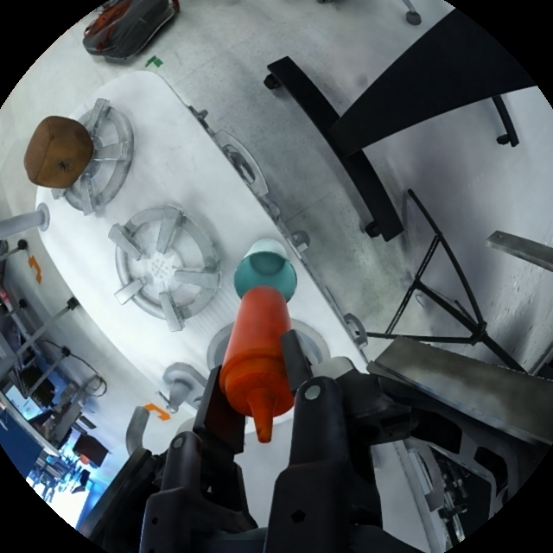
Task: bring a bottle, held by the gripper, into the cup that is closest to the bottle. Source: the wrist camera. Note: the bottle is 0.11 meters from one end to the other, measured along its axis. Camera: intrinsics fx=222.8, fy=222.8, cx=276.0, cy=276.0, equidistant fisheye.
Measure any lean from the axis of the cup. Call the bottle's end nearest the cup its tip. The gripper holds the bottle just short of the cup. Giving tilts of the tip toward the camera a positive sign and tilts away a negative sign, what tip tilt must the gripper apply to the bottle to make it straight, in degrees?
+6°
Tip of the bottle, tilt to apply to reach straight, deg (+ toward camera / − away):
6°
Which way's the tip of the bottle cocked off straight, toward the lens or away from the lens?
Away
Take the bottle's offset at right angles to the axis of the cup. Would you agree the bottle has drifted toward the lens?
No
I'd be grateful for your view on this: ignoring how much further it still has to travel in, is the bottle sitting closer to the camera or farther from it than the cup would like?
farther
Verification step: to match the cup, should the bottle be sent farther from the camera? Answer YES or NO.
NO
